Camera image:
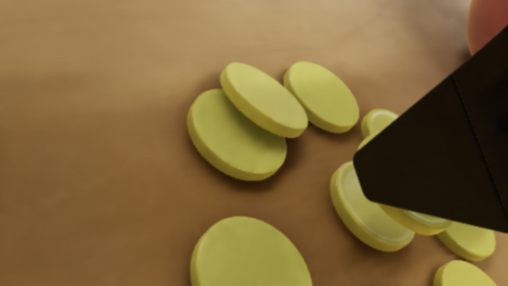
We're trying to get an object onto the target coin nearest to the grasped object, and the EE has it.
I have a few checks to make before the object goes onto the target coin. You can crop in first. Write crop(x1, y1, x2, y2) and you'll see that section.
crop(220, 46, 460, 286)
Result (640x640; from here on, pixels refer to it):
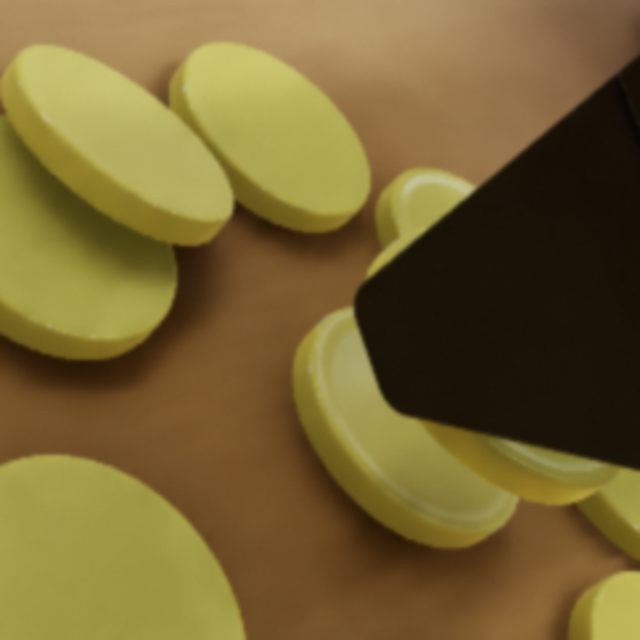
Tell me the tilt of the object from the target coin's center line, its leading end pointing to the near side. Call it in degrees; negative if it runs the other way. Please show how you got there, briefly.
Leading end at [484, 369]
10 mm back along its center line: [561, 307]
If it were straight, that would be at [562, 308]
The difference has a component of 0.1 px to the near side
At about 5.26 px/mm, that's 0.1 / 5.26 = 0.0 mm
Its back end leans asin(0.0 / 10) = 0° that way
Final answer: 0
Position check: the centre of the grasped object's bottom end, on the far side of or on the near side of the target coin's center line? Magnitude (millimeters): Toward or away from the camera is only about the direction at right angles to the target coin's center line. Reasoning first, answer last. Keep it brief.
Leading end at [484, 369], target coin at [419, 413]
Gap along the axis ≈ 16.5 mm
Pushed straight on, it lands at [371, 458]
Its miss has a component of 66.3 px to the near side
Scale that way ≈ 5.57 px/mm
Offset = 66.3 / 5.57 = 11.9 mm
Final answer: near side, 11.9 mm
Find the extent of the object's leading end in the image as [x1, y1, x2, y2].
[360, 248, 602, 507]
